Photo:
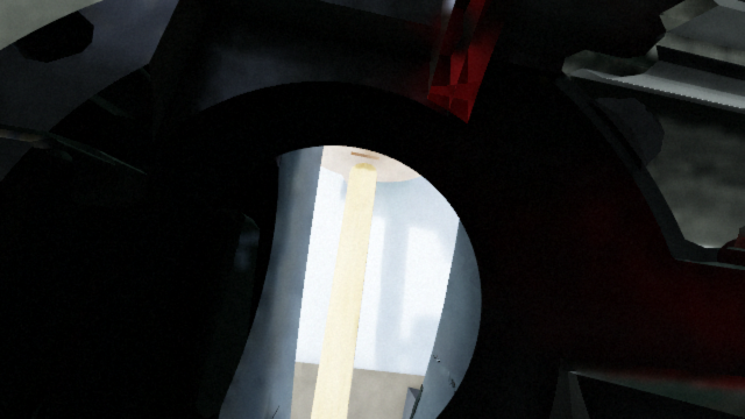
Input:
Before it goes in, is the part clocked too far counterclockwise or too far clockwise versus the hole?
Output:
counterclockwise
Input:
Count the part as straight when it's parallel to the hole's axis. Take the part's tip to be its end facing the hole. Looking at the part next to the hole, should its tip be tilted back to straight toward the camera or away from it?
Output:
Its tip should be tilted back toward the camera.
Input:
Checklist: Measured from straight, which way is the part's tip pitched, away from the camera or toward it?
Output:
The tip is pitched 2° away from the camera.
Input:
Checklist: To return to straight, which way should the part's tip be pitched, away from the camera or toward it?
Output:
The tip should be pitched 2° toward the camera.
